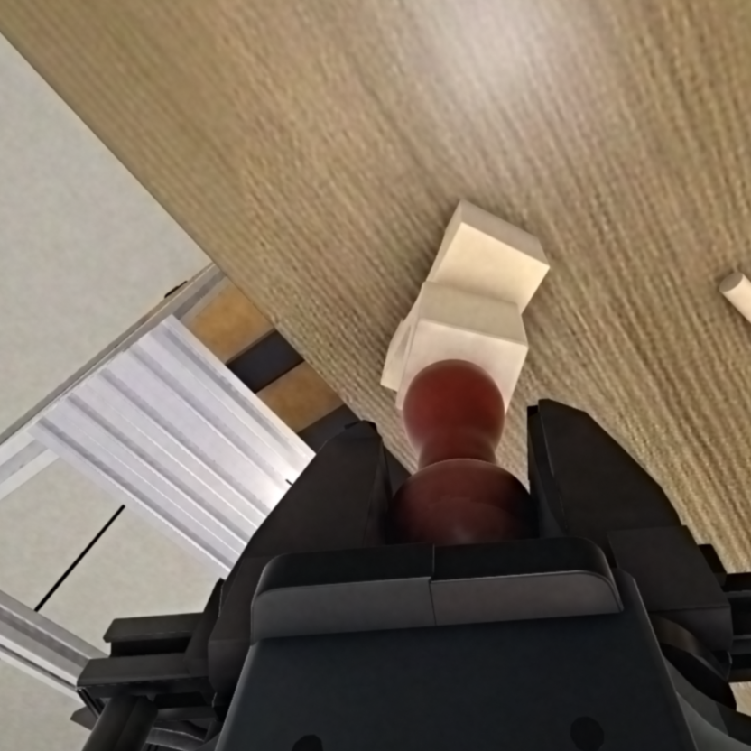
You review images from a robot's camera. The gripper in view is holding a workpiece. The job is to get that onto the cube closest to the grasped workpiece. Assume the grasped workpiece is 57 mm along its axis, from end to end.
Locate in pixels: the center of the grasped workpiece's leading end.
[452, 399]
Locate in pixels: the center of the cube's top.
[460, 379]
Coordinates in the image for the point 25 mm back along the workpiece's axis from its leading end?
[456, 458]
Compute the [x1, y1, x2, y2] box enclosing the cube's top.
[393, 318, 533, 434]
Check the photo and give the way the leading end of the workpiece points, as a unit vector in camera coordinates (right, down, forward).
[-0.04, -0.46, 0.88]
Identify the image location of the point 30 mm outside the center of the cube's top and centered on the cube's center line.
[461, 449]
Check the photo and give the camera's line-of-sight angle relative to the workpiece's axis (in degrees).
30 degrees
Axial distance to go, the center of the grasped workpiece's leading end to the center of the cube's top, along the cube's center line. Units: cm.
0.8 cm
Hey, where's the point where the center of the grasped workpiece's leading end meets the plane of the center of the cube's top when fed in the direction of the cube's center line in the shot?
[452, 383]
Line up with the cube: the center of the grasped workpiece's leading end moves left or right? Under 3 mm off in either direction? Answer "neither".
neither
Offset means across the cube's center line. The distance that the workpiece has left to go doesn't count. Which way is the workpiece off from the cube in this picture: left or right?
left
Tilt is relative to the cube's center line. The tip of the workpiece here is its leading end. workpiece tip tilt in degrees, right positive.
-3
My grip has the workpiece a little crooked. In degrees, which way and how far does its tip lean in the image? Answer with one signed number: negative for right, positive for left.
3°
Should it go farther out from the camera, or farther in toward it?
Farther in toward the camera, 1 mm.
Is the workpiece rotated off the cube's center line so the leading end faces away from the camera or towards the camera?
Away
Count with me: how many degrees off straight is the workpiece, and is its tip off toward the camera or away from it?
3 degrees, away from the camera.
